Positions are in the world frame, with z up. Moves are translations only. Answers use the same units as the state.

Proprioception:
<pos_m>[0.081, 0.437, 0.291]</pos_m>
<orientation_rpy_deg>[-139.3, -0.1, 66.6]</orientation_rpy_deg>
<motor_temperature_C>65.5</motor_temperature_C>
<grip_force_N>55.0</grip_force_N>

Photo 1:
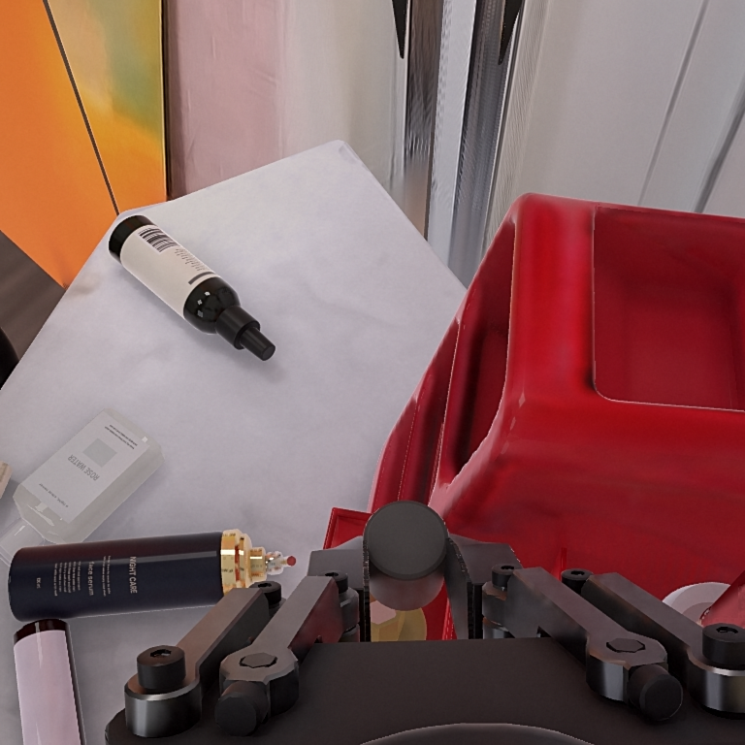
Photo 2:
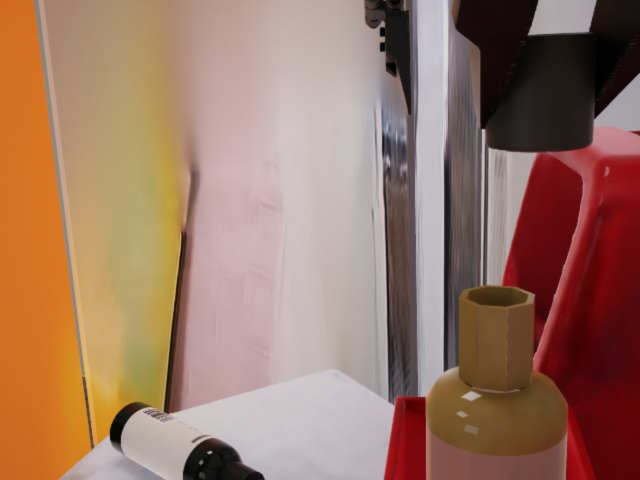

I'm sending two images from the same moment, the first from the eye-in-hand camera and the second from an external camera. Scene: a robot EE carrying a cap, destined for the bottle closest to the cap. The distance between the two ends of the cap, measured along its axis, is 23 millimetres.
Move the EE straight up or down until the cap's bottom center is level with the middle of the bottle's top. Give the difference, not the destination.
[0.000, 0.000, -0.035]
